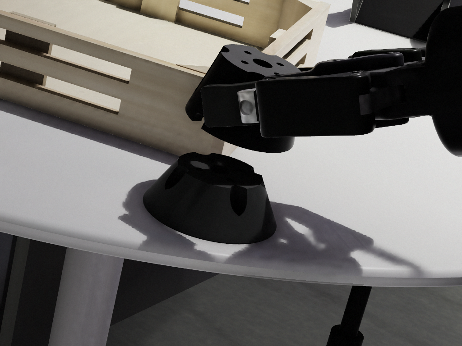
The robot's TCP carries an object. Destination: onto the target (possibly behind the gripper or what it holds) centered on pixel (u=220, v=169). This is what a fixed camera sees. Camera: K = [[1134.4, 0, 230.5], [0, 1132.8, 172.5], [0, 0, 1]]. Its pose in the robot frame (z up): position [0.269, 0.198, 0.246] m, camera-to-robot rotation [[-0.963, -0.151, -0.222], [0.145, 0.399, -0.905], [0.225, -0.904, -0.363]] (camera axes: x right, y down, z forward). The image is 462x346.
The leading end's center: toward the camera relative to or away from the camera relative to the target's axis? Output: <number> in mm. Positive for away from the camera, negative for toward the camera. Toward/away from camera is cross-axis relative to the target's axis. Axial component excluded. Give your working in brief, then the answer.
Leading end at [239, 125], target at [220, 169]
Gap along the axis ≈ 20.8 mm
Pushed straight on, it lands at [231, 159]
Its miss has a component of 12.6 px away from the camera
Scale that way ≈ 0.65 px/mm
Offset = 12.6 / 0.65 = 19.4 mm
So: 19.4
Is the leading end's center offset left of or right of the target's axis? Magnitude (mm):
right, 4.4 mm
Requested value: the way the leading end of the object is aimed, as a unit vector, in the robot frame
[0.09, -0.05, -0.99]
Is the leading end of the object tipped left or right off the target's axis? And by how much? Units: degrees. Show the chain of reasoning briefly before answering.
Leading end at [239, 125]
30 mm back along its center line: [258, 75]
If it were straight, that would be at [252, 73]
The difference has a component of 5.8 px right
At about 1.87 px/mm, that's 5.8 / 1.87 = 3.1 mm
Its upper end leans asin(3.1 / 30) = 6° that way, so its leading end points left
So: left, 6°
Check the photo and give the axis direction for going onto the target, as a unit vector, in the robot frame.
[0.00, 0.00, -1.00]
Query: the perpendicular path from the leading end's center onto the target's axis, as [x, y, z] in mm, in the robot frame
[8.8, 17.7, 0.0]
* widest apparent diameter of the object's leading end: 115 px
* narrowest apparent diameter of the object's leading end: 40 px
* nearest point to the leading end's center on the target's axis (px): [229, 134]
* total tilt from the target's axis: 6°
